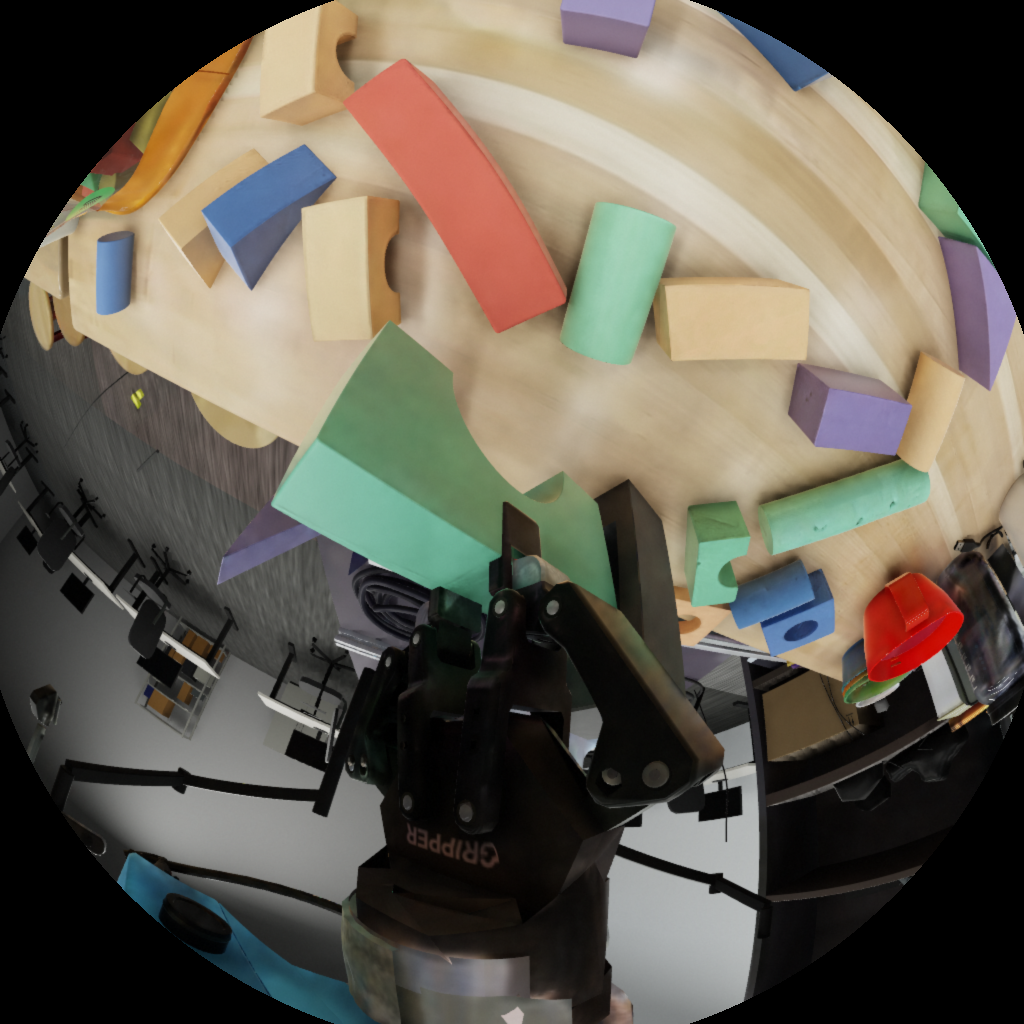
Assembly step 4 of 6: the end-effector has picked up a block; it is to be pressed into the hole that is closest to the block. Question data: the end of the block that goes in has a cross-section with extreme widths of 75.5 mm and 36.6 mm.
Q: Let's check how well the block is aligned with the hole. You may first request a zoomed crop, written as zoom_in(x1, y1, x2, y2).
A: zoom_in(220, 280, 690, 750)
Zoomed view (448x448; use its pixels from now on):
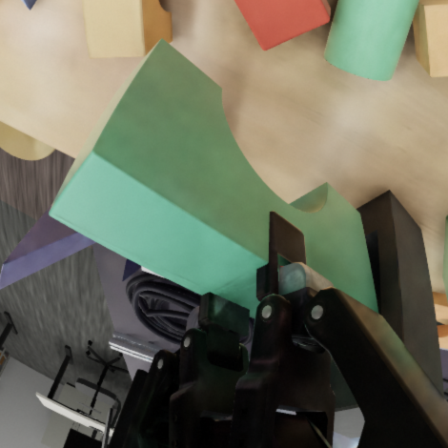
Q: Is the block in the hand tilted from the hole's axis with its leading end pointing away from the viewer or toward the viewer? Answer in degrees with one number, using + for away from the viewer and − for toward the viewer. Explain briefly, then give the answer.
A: If it were straight, the block would be seen about 53° from end-on
It's seen about 40° from end-on
Its rear end leans 53 - 40 = 13° toward the viewer, so its leading end points away from the viewer
Answer: 13
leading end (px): (343, 276)
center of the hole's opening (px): (353, 286)
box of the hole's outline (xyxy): [323, 229, 381, 350]
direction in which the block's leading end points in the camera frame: [0.66, 0.47, 0.59]
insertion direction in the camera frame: [0.69, 0.61, 0.39]
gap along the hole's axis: 10.0 mm
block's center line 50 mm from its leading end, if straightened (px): (285, 224)
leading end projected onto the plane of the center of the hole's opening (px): (353, 285)
